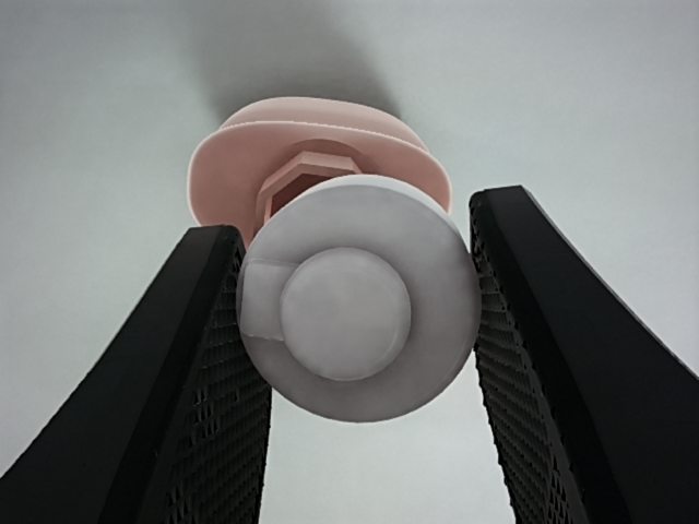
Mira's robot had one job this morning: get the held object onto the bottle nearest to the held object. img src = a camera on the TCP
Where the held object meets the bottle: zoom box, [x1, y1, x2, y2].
[170, 80, 510, 420]
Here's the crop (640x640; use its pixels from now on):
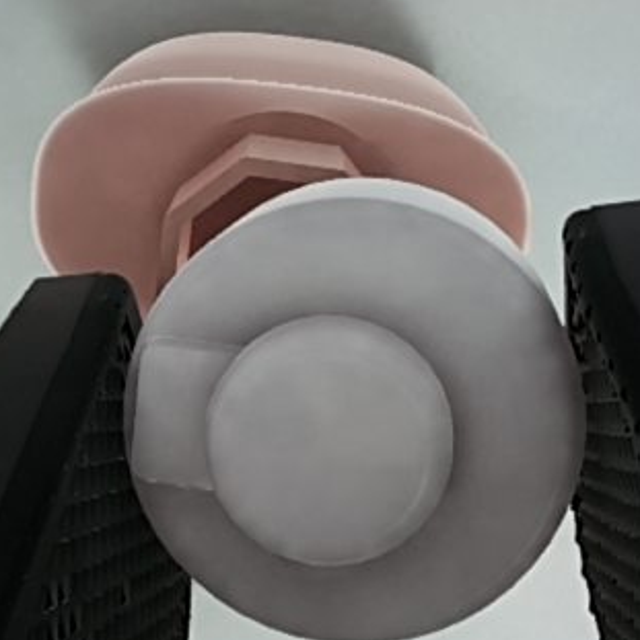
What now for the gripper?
Tilt the held object's back end 6° right and 5° toward the bottom of the picture, pivoting on its leading end. Shift the held object 6 mm left and 1 mm toward the top of the picture. Then guide it straight on.
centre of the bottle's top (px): [279, 280]
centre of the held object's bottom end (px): [365, 373]
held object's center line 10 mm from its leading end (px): [355, 412]
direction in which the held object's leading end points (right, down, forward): [0.08, -0.20, 0.98]
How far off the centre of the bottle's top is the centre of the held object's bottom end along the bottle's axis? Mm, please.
Unclear from nearly end-on: about 16 to 28 mm. A look from the side would help.
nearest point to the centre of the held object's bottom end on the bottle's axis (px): [274, 353]
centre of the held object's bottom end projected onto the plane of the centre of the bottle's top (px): [353, 296]
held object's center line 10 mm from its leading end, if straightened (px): [373, 426]
